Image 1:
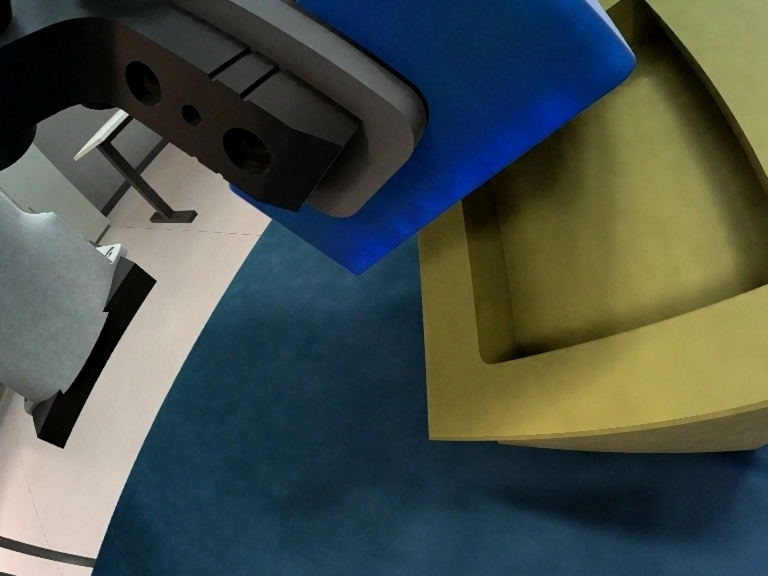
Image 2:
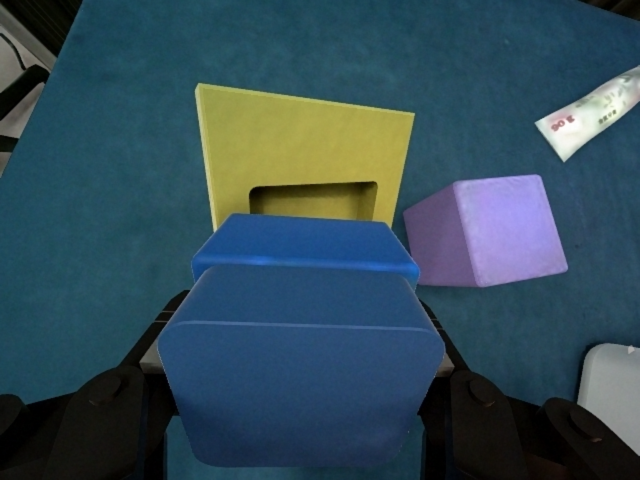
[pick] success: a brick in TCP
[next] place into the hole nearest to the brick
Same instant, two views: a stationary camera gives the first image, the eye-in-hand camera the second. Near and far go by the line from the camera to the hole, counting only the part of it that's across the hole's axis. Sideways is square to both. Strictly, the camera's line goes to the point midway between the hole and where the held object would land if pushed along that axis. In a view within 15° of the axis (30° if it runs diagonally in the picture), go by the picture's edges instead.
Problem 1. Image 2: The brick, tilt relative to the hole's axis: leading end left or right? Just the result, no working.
Right
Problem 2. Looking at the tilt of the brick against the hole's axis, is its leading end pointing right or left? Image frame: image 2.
Right
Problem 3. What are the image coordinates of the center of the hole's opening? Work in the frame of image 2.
(318, 248)
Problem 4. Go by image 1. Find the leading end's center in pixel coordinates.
(485, 109)
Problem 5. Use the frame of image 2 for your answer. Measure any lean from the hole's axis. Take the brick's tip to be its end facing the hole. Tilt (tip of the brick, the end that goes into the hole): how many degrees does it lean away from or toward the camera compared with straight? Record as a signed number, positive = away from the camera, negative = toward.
15°
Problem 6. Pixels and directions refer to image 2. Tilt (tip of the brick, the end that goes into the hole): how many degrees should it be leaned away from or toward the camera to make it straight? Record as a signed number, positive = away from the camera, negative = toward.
-15°
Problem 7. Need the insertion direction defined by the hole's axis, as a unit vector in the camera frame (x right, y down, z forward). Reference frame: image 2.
[-0.47, -0.40, 0.79]
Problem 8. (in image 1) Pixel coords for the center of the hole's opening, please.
(575, 168)
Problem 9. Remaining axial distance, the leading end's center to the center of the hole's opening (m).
0.015 m
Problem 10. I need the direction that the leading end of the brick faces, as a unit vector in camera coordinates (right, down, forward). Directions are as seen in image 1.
[0.79, 0.54, 0.28]
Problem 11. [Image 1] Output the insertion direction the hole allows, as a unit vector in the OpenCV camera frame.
[0.85, 0.16, 0.50]
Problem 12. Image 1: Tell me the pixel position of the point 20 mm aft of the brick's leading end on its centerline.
(407, 46)
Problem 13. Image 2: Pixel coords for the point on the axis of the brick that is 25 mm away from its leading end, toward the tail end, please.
(304, 326)
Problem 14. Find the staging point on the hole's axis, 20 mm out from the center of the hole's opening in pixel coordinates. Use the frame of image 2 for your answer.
(339, 268)
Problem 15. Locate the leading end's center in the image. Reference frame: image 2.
(306, 283)
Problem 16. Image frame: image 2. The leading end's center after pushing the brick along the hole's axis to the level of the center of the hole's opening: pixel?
(293, 267)
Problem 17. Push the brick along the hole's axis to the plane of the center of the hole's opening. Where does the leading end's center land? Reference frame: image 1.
(531, 138)
